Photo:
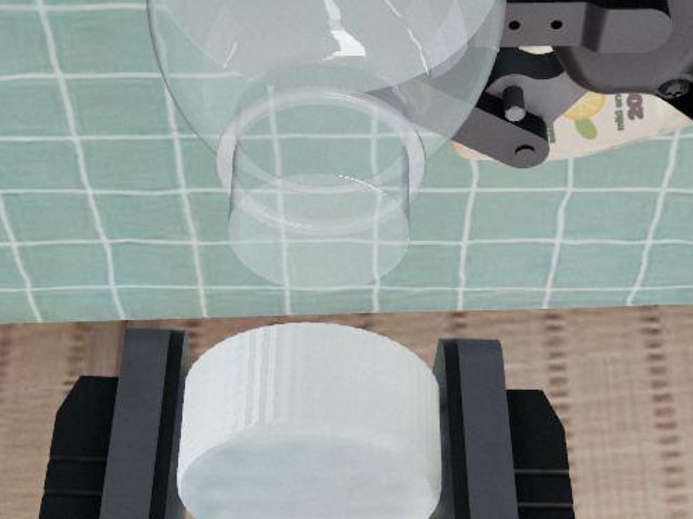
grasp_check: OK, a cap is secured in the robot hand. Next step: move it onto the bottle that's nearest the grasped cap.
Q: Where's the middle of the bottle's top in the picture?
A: [318, 236]
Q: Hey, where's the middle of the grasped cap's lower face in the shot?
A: [312, 397]
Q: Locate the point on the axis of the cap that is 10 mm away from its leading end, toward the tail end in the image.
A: [309, 470]
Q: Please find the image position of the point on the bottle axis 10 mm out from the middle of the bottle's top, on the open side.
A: [317, 292]
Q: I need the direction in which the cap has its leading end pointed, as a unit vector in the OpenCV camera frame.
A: [0.02, -0.80, 0.59]
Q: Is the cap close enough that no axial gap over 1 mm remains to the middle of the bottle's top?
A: no
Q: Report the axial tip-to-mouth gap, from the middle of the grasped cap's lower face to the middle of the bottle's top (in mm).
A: 34.8
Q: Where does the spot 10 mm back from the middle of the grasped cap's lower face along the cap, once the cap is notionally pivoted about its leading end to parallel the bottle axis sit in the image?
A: [310, 471]
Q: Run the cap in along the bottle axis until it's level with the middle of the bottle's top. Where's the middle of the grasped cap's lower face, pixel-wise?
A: [317, 179]
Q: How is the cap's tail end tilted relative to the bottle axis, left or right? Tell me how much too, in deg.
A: 0 degrees
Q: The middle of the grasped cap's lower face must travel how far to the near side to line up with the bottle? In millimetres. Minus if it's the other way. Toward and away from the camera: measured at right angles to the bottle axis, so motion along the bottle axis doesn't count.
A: -12.1
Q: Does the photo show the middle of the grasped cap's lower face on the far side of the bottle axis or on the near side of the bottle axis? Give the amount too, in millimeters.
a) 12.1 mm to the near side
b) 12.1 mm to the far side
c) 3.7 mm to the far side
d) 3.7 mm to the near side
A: a
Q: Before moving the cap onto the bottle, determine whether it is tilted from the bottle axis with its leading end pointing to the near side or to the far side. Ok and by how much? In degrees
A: 1 degree to the far side
